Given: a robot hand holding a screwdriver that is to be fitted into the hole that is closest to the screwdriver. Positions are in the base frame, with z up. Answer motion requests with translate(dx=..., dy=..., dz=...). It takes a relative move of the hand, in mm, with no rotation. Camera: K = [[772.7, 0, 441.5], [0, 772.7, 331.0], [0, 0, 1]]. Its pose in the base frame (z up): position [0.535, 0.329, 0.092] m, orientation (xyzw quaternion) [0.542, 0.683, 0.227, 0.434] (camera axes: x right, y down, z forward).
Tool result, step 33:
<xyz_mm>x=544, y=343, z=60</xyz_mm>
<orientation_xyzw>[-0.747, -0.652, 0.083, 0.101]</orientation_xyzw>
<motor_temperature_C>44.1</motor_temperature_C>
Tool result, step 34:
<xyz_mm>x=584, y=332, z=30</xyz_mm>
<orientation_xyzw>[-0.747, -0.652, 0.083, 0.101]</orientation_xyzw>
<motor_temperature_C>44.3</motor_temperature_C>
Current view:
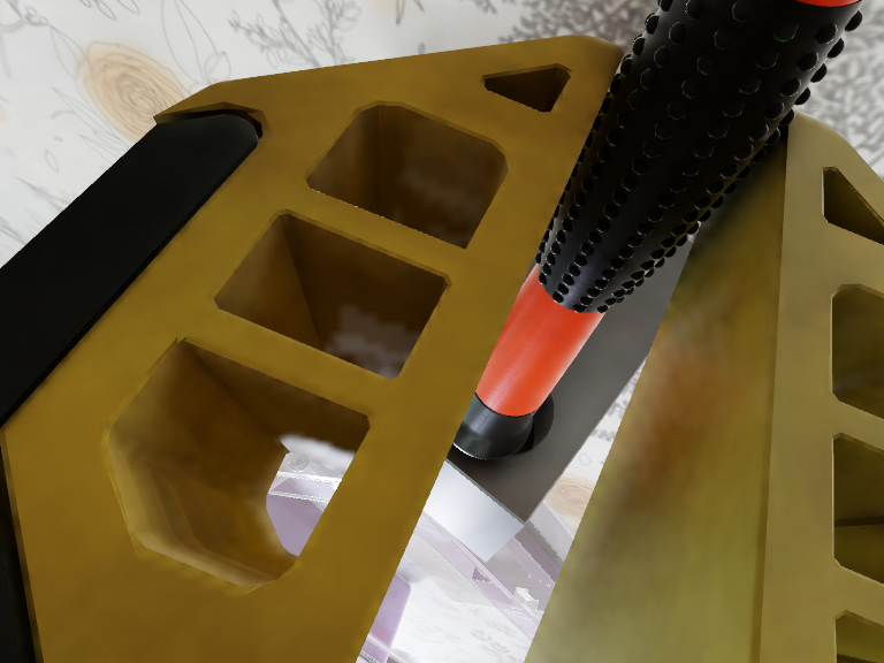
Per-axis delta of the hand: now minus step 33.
x=40, y=-11, z=-30
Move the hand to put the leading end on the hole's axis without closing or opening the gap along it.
translate(dx=0, dy=2, dz=-5)
